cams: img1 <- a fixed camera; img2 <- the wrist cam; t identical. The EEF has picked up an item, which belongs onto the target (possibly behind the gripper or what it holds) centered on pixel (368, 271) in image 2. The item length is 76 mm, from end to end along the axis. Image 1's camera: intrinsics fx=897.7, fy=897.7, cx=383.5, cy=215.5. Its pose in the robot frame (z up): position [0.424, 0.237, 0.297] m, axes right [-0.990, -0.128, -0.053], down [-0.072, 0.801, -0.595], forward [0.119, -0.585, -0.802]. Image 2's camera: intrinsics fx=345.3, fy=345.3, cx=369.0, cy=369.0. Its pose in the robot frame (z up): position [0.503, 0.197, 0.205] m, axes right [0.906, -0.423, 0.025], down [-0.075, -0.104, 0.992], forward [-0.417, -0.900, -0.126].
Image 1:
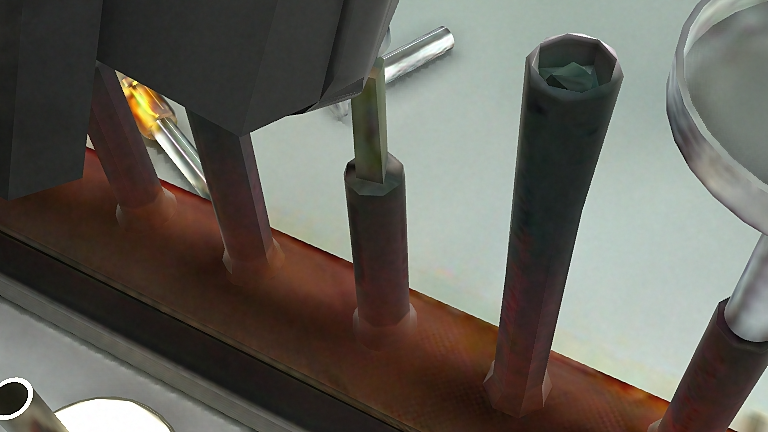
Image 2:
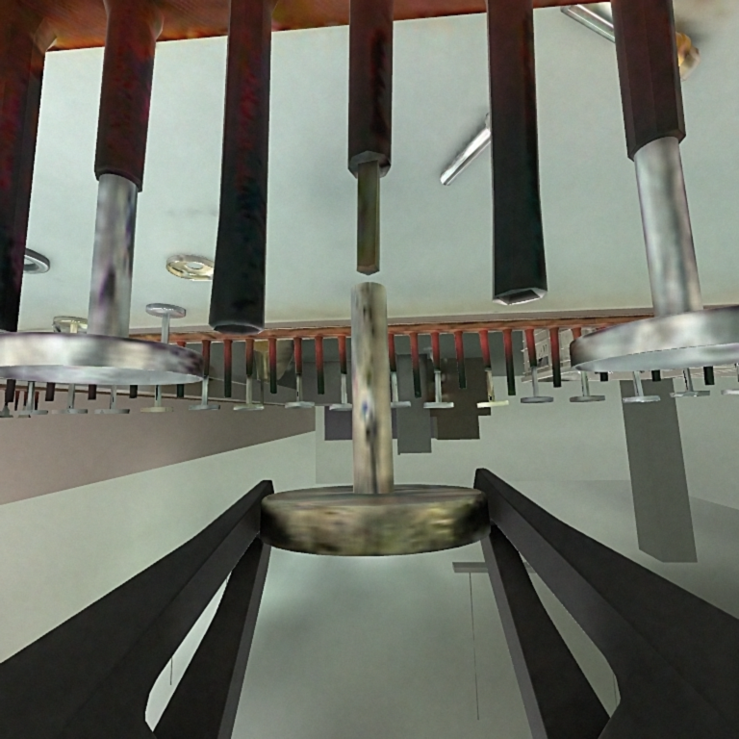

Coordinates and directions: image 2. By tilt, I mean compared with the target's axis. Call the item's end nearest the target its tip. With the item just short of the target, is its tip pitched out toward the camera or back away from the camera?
Back away from the camera
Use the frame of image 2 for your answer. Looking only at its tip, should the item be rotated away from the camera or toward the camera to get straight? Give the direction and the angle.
Toward the camera, 7.3°
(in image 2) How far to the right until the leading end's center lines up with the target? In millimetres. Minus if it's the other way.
0
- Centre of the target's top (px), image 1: (366, 63)
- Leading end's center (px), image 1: (363, 40)
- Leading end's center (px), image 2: (368, 290)
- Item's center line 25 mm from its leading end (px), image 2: (370, 359)
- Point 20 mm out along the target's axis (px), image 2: (369, 326)
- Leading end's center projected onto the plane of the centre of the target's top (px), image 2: (367, 270)
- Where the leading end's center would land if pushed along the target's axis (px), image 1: (365, 65)
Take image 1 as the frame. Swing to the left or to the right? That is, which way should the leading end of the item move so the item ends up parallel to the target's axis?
Left
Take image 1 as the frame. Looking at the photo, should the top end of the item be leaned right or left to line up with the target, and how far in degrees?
Right, 4.4°
